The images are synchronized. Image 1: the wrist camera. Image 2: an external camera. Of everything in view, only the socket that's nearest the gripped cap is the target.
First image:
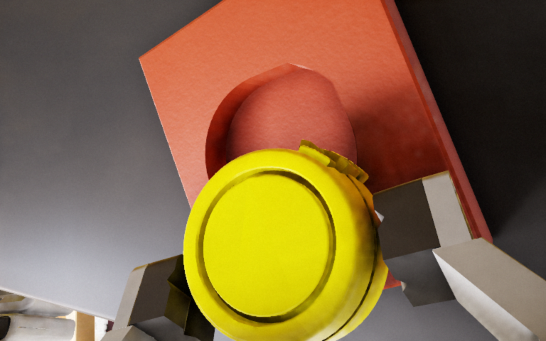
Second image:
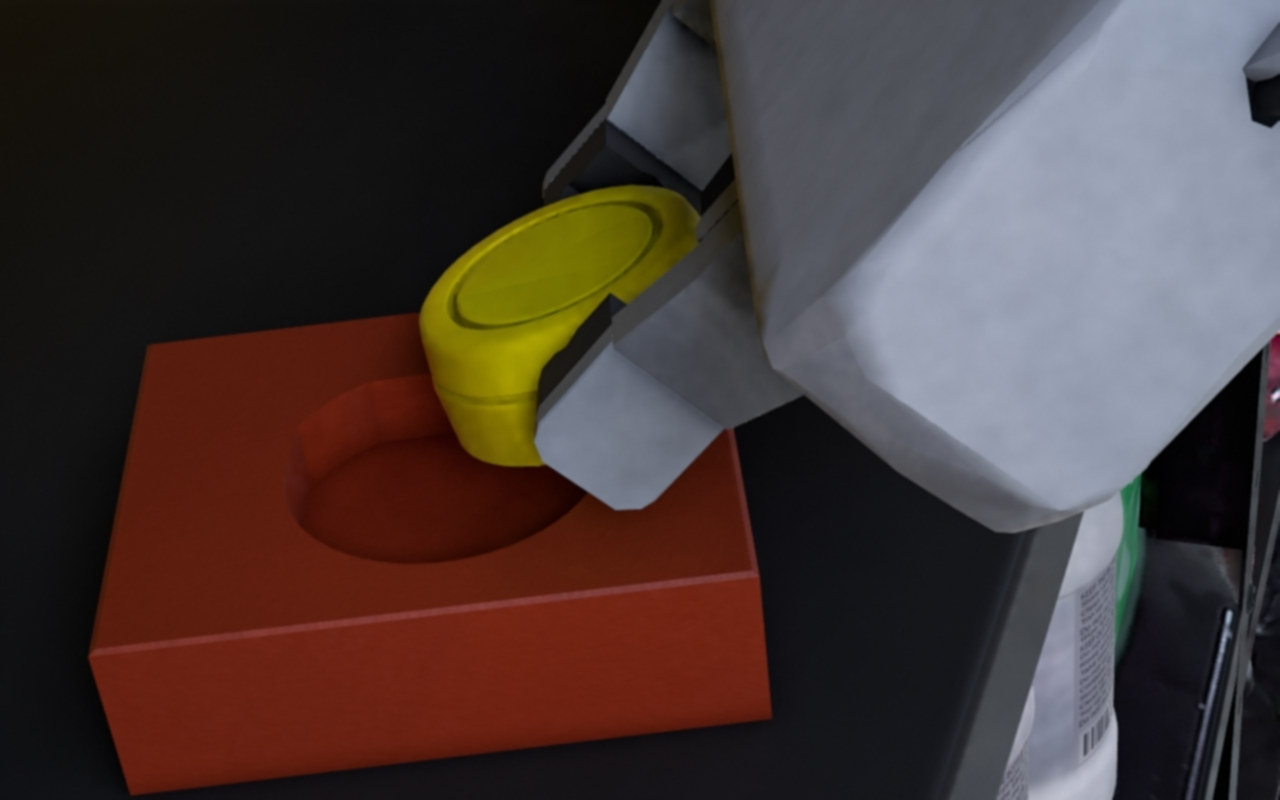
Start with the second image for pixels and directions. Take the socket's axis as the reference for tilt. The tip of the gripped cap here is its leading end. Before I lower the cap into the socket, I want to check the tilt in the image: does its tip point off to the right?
Yes

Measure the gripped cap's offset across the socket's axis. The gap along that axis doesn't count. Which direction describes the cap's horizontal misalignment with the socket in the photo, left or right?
Right

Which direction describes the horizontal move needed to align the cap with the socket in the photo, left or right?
Left

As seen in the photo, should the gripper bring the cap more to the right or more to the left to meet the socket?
It should bring it more to the left.

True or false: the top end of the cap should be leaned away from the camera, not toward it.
False

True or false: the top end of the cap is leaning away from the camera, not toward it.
True
